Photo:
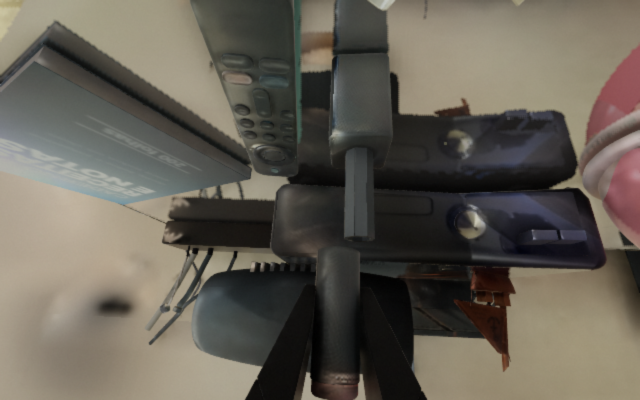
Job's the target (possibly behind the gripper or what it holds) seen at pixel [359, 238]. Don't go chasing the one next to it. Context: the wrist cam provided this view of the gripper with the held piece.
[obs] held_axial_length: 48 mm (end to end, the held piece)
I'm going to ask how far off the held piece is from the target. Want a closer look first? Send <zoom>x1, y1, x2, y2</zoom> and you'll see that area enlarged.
<zoom>260, 180, 430, 350</zoom>
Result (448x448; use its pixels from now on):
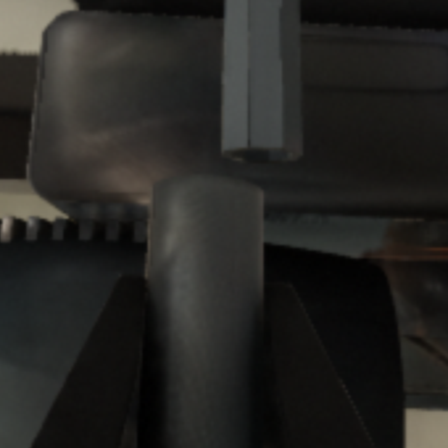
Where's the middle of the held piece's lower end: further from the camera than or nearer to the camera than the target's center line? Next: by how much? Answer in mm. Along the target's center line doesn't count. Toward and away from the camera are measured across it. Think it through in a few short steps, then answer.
Leading end at (206, 192), target at (261, 155)
Gap along the axis ≈ 6.4 mm
Pushed straight on, it lands at (207, 151)
Its miss has a component of 2.3 px nearer to the camera
Scale that way ≈ 1.27 px/mm
Offset = 2.3 / 1.27 = 1.8 mm
Final answer: 1.8 mm nearer
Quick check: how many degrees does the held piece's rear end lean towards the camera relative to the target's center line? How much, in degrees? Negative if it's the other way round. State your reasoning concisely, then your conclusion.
If it were straight, the held piece would be seen about 82° from end-on
It's seen about 73° from end-on
Its rear end leans 82 - 73 = 9° nearer to the camera, so its leading end points further from the camera
Final answer: 9
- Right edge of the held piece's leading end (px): (263, 194)
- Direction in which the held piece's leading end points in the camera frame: [0.06, -0.88, 0.47]
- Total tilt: 9°
